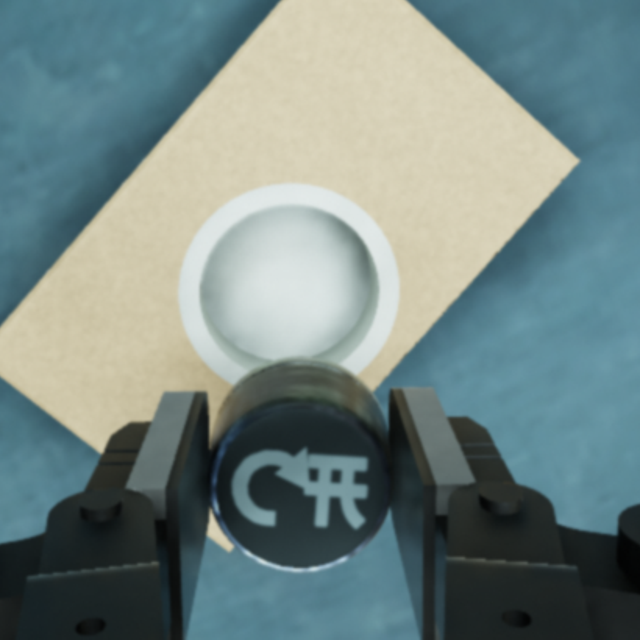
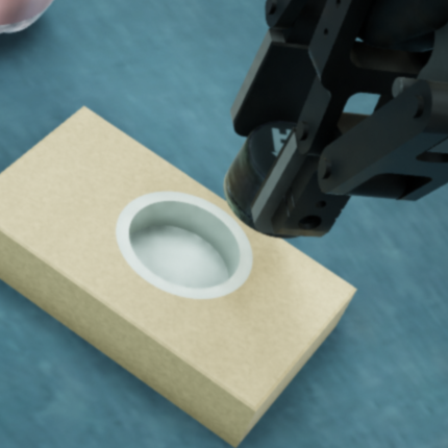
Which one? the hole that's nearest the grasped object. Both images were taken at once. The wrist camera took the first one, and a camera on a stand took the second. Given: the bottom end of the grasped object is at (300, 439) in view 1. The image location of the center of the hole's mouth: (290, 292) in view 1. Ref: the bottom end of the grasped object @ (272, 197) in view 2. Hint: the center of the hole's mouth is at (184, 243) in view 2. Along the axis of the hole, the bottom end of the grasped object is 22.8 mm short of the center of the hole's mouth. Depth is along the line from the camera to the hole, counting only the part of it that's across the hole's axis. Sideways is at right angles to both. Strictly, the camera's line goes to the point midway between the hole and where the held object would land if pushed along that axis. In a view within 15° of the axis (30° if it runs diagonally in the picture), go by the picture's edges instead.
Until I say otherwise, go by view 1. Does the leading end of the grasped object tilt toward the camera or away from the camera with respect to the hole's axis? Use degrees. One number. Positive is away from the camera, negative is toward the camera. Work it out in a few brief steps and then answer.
If it were straight, the grasped object would be seen about 24° from end-on
It's seen about 23° from end-on
Its tail end leans 24 - 23 = 1° toward the camera, so its leading end points away from the camera
=> 1

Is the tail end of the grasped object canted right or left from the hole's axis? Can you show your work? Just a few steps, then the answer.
Leading end at (300, 439)
10 mm back along its center line: (300, 464)
If it were straight, that would be at (304, 464)
The difference has a component of 4.8 px left
At about 6.1 px/mm, that's 4.8 / 6.1 = 0.8 mm
Its tail end leans asin(0.8 / 10) = 5° that way, so its leading end points right
=> Left

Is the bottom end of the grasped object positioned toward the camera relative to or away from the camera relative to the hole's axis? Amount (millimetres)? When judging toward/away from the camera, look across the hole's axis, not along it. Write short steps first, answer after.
View 1: leading end at (300, 439), hole at (290, 292)
View 2: leading end at (272, 197), hole at (184, 243)
Let g be the gap along the axis, d the offset away from view 1's camera, and s the offset to the right in view 1
s ≈ -3.9 mm
In view 1 it looks 25.1 mm out along the axis: 0.26 g + 0.96 d + 0.04 s = 25.1
In view 2 it looks 22.7 mm out along the axis: 0.71 g + 0.43 d + 0.55 s = 22.7
Solving: g = 22.8 mm, d = 20.1 mm
=> Away, 20.1 mm

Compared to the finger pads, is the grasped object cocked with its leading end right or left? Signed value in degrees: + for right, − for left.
1
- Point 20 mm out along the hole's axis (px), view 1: (297, 321)
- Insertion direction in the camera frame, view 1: [-0.08, -0.15, 0.99]
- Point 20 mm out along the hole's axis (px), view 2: (204, 199)
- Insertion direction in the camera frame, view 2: [-0.24, 0.66, 0.71]
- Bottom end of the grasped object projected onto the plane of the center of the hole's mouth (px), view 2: (247, 248)
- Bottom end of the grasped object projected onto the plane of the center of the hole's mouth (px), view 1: (291, 393)

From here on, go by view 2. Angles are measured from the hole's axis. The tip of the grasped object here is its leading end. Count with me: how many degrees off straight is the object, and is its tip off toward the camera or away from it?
4 degrees, away from the camera.
